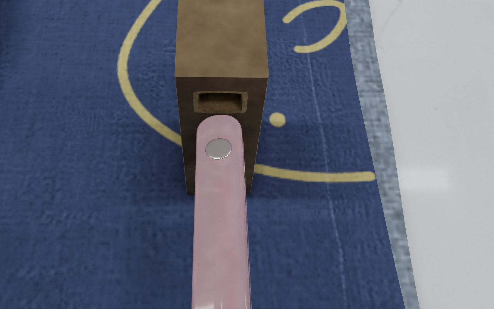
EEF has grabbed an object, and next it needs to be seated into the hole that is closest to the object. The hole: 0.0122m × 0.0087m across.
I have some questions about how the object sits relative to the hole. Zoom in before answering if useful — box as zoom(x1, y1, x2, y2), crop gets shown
zoom(130, 40, 360, 270)
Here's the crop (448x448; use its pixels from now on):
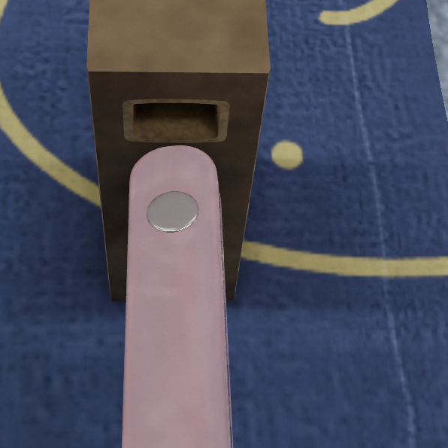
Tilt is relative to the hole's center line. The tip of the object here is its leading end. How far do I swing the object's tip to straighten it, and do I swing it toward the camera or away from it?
8.0°, toward the camera
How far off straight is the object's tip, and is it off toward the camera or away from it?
8.0°, away from the camera
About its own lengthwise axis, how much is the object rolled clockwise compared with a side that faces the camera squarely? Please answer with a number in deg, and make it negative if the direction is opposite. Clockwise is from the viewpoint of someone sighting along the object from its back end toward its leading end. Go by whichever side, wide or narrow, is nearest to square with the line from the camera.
-6.9
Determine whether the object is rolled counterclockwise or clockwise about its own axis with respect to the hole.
counterclockwise
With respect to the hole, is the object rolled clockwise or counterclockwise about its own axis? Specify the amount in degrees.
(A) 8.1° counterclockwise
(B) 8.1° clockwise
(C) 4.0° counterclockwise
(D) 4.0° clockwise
A
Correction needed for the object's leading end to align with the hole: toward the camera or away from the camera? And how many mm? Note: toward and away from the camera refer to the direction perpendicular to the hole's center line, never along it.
1.7 mm away
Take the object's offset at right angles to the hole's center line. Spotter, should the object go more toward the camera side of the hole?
No
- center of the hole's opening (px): [175, 121]
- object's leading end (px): [175, 161]
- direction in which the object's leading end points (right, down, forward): [-0.04, -0.79, 0.61]
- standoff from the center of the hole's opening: 7.8 mm
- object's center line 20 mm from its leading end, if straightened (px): [177, 296]
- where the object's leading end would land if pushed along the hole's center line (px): [175, 114]
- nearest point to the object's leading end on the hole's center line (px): [176, 168]
